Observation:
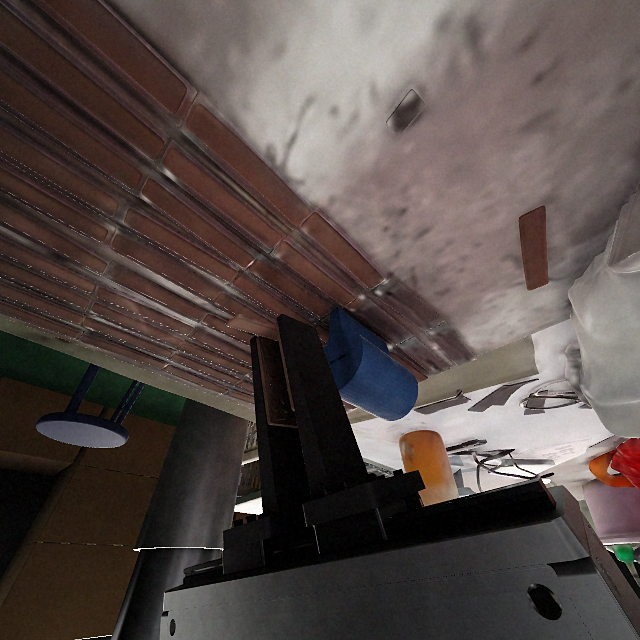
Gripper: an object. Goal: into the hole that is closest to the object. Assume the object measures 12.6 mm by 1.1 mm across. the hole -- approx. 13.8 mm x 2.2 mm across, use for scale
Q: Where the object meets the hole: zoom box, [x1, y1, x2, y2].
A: [250, 280, 370, 400]
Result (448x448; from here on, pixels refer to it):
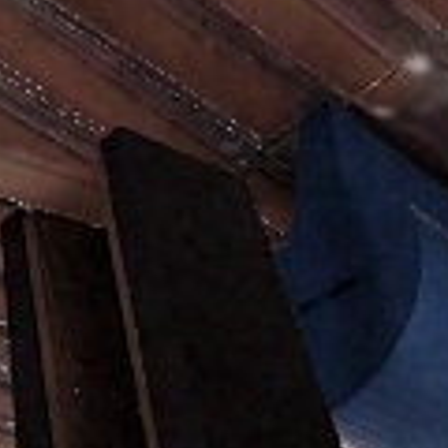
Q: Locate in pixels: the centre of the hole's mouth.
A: (325, 297)
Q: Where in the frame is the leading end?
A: (266, 251)
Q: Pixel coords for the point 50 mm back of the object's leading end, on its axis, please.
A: (27, 178)
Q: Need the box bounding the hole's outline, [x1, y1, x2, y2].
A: [295, 274, 355, 316]
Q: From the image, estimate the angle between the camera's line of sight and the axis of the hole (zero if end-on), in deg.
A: 51 degrees
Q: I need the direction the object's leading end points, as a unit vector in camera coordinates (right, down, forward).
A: [0.63, 0.27, 0.73]
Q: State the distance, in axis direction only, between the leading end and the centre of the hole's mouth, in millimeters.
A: 12.3 mm
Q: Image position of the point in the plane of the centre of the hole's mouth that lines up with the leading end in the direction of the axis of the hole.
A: (316, 281)
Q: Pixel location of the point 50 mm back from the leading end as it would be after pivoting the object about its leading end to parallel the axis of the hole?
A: (15, 101)
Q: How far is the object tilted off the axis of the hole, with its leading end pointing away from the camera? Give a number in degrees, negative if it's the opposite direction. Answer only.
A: +15
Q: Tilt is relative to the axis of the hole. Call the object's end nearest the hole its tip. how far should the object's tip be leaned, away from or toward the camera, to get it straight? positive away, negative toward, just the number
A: -15°
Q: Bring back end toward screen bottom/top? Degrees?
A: Toward screen top, 9°
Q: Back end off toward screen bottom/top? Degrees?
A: Toward screen bottom, 9°
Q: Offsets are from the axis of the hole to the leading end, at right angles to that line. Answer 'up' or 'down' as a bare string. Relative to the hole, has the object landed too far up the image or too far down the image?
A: up
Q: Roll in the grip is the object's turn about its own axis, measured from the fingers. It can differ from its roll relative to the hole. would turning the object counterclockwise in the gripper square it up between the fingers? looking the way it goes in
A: yes
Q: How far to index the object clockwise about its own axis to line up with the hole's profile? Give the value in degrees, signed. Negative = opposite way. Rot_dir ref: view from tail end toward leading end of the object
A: -5
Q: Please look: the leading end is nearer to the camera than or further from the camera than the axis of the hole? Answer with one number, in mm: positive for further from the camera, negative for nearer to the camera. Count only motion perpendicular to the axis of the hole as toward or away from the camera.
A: +4.2
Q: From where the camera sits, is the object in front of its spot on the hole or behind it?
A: behind
